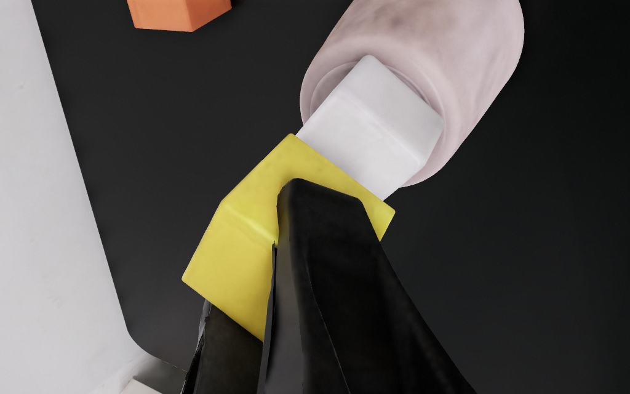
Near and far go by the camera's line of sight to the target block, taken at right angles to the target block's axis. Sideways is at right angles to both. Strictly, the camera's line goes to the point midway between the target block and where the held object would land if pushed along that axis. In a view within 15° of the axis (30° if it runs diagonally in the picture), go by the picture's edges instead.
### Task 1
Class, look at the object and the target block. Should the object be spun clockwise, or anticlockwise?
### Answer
clockwise
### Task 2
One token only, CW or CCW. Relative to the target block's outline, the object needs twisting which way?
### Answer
CW
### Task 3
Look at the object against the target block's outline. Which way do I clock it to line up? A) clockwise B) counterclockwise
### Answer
A
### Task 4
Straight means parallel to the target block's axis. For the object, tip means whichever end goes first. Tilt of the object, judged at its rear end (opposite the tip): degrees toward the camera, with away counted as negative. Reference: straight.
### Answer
2°
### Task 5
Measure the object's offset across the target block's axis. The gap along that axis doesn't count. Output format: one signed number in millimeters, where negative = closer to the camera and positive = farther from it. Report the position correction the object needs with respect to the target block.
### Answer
-8.8
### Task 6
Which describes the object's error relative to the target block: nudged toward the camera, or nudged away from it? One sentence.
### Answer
It's nudged away from the camera.
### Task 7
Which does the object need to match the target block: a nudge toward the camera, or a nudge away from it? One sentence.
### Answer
It needs a nudge toward the camera.
